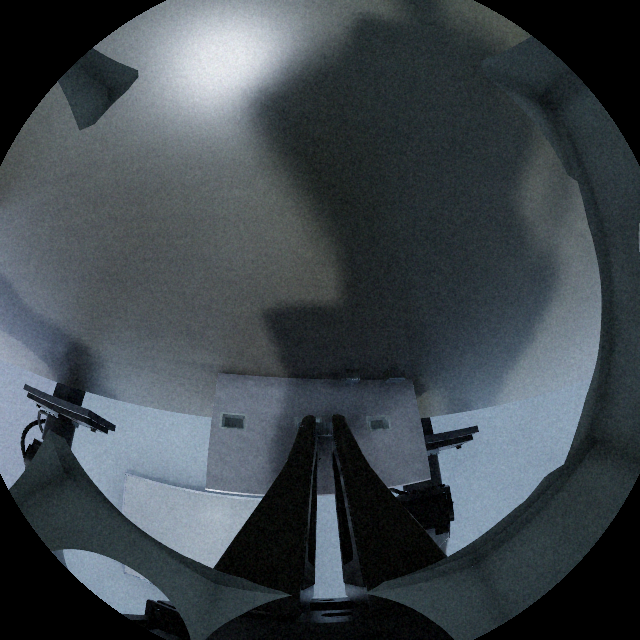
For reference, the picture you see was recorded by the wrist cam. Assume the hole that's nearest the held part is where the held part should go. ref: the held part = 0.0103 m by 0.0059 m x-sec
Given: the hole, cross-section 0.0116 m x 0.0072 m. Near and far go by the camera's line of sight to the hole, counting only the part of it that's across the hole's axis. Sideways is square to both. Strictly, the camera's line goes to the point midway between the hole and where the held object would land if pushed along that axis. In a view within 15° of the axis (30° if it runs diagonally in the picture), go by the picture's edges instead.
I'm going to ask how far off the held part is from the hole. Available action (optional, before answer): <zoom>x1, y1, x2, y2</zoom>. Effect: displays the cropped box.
<zoom>270, 390, 370, 490</zoom>
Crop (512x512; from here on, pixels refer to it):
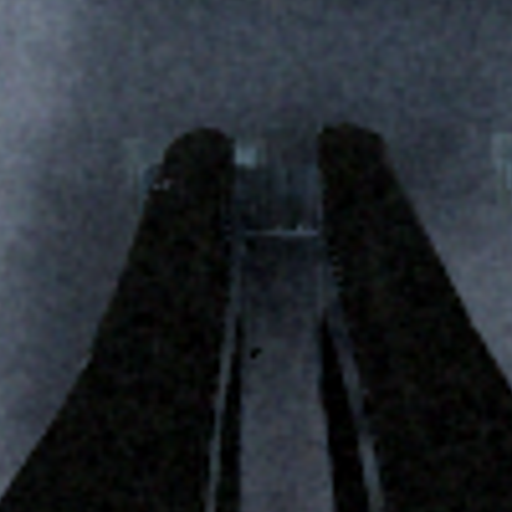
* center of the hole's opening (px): (197, 180)
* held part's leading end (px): (274, 203)
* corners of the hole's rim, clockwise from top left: (139, 145), (253, 147), (256, 214), (140, 214)
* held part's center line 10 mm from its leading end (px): (275, 202)
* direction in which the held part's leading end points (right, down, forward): [0.00, 0.44, 0.90]
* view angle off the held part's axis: 1°
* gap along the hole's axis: 15 mm
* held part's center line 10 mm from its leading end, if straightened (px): (296, 176)
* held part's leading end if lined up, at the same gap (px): (219, 140)
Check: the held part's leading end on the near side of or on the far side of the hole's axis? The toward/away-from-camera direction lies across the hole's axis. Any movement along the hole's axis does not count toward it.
near side
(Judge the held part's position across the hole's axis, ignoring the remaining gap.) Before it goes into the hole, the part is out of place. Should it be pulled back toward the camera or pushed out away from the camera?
Pushed out
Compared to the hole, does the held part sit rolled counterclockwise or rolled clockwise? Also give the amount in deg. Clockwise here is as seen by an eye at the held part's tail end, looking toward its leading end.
clockwise, 2°
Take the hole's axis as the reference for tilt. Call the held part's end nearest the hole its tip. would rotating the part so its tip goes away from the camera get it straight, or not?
no
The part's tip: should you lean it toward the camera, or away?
toward
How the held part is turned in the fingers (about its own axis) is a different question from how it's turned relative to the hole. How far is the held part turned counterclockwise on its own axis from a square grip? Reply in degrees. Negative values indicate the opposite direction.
-2
